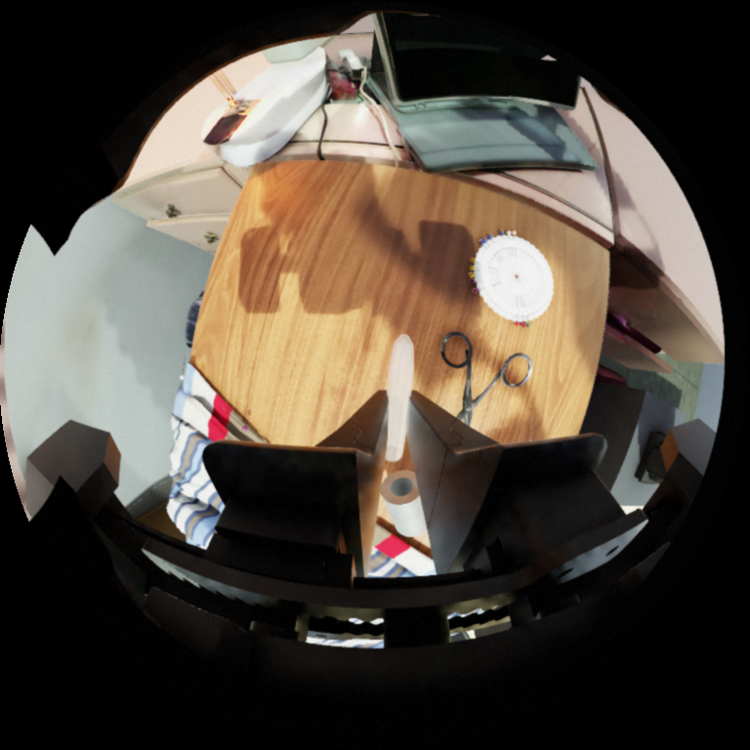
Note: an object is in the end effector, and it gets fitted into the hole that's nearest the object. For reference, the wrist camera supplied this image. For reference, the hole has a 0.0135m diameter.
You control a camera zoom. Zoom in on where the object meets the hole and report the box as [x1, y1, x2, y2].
[290, 350, 450, 510]
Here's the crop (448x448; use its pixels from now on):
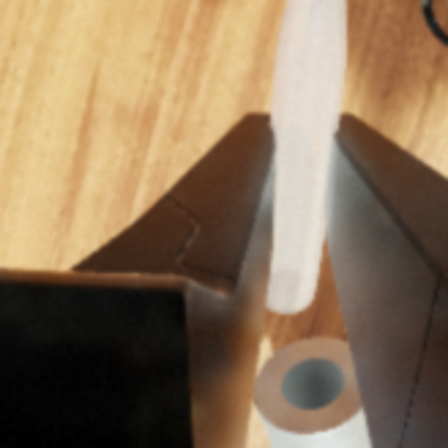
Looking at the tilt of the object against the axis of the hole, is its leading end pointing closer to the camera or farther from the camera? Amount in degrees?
Farther, 12 degrees
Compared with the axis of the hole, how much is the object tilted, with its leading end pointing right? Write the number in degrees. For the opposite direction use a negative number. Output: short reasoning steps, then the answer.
Leading end at (285, 289)
50 mm back along its center line: (309, 80)
If it were straight, that would be at (215, 53)
The difference has a component of 79.0 px right
At about 7.24 px/mm, that's 79.0 / 7.24 = 10.9 mm
Its rear end leans asin(10.9 / 50) = 13° that way, so its leading end points left
Final answer: -13
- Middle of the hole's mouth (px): (312, 383)
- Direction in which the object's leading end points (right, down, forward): [-0.01, 0.77, 0.64]
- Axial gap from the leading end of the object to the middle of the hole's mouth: 30.9 mm
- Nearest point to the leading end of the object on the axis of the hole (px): (284, 289)
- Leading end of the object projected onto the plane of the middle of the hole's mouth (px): (314, 383)
